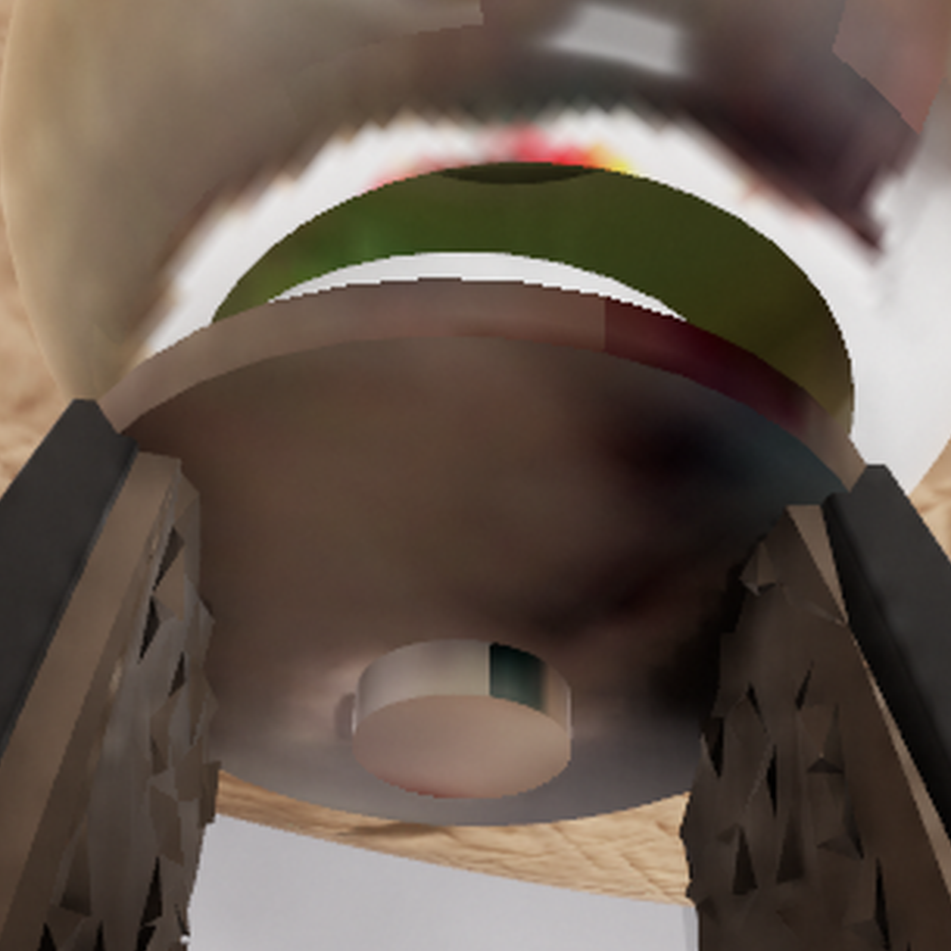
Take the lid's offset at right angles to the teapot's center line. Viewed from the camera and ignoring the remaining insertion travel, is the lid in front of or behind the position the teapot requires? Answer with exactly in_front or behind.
behind
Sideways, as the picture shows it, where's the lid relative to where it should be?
Too far left
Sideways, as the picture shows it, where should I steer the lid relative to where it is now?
Further right
